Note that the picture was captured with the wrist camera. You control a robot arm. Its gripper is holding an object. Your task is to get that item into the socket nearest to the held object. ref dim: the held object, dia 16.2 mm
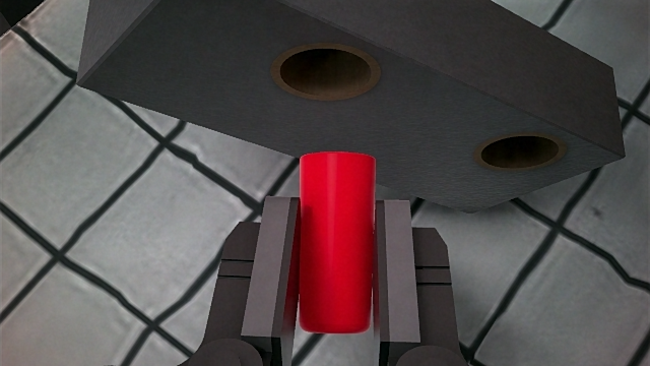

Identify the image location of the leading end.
(337, 158)
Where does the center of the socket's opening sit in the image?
(325, 73)
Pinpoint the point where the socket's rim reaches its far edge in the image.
(325, 96)
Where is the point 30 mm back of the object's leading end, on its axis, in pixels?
(335, 299)
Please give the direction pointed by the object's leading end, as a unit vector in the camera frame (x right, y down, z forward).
[0.02, -0.99, 0.14]
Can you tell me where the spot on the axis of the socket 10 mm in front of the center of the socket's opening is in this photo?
(324, 115)
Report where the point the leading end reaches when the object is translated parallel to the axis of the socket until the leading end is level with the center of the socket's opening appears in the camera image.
(338, 97)
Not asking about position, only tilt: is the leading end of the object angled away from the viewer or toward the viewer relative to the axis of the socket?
toward
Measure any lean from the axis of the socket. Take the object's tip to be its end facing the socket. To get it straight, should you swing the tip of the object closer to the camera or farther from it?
farther
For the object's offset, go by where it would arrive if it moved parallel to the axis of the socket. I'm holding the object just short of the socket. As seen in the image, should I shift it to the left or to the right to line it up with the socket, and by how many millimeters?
To the left, 2.9 mm
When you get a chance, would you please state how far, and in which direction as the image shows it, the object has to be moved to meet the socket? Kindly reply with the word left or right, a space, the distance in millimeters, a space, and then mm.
left 2.9 mm
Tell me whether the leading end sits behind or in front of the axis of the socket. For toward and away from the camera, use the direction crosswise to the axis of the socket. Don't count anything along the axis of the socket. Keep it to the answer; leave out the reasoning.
behind
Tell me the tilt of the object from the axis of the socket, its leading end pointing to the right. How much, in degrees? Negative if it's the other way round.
+0.1
